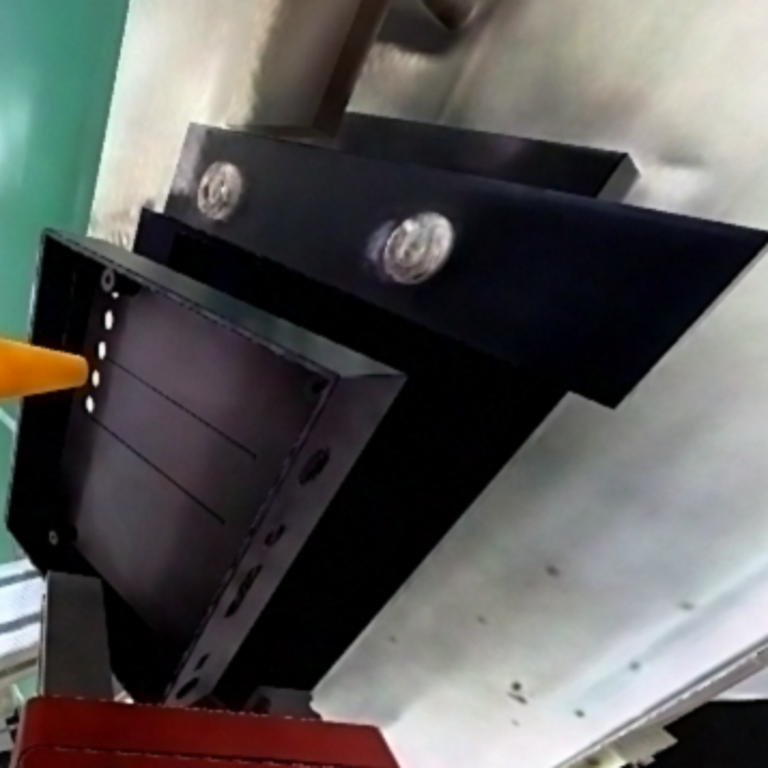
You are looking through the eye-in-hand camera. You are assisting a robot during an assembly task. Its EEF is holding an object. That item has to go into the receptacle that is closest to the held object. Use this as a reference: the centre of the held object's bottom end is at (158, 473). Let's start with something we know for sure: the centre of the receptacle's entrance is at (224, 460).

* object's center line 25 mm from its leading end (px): (99, 483)
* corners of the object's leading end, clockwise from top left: (102, 238), (410, 375), (211, 692), (47, 517)
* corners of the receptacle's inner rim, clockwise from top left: (176, 230), (501, 358), (269, 673), (99, 506)
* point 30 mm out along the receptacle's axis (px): (163, 469)
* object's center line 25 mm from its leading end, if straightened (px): (98, 482)
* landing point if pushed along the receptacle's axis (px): (210, 466)
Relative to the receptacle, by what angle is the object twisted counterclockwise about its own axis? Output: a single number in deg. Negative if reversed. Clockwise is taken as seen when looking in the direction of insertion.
0
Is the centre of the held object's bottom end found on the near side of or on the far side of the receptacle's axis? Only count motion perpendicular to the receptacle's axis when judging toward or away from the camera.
far side
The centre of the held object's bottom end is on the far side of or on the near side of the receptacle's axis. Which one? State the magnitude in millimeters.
far side, 7 mm
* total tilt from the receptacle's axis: 1 degree
